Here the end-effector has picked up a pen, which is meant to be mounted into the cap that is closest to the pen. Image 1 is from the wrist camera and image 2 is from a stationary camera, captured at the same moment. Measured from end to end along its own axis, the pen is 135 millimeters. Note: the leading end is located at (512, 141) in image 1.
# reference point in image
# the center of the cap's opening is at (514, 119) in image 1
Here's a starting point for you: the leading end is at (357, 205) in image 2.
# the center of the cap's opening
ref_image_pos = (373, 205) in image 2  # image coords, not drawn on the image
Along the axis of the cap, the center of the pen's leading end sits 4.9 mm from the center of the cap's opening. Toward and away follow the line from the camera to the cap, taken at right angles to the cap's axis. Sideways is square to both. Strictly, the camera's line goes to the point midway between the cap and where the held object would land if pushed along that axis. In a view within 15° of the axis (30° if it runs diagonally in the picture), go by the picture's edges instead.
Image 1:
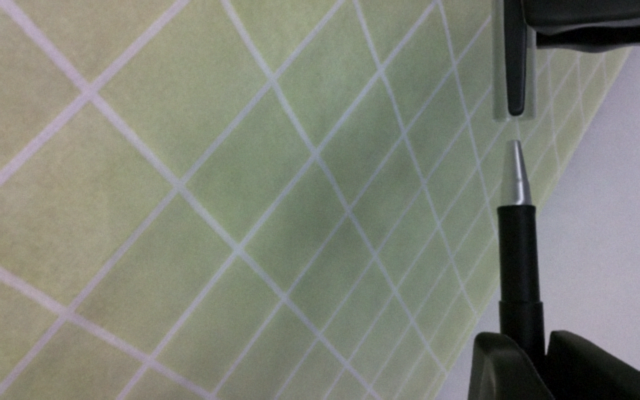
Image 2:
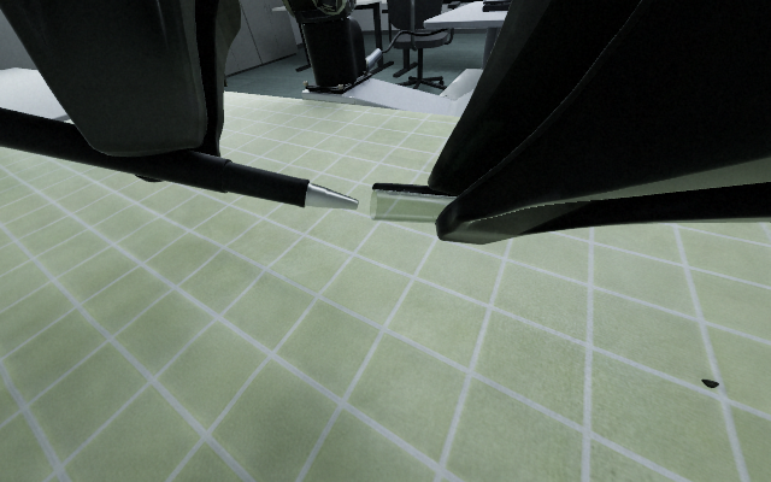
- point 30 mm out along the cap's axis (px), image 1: (515, 248)
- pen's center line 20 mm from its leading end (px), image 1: (516, 226)
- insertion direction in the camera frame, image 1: [-0.02, -1.00, -0.03]
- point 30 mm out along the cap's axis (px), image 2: (270, 197)
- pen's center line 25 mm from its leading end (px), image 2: (272, 186)
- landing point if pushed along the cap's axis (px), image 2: (373, 206)
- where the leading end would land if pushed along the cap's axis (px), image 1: (512, 119)
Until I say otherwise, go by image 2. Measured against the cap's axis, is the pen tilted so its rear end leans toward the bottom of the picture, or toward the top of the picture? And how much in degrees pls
up, 8°
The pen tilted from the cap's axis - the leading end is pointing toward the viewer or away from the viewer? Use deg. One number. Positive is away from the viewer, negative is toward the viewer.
-3
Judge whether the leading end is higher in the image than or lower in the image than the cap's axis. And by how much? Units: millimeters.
0 mm
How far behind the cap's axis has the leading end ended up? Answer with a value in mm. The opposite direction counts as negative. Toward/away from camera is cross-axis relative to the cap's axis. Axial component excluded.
0
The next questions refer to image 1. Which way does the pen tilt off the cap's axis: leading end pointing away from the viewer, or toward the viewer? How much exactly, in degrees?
away, 9°
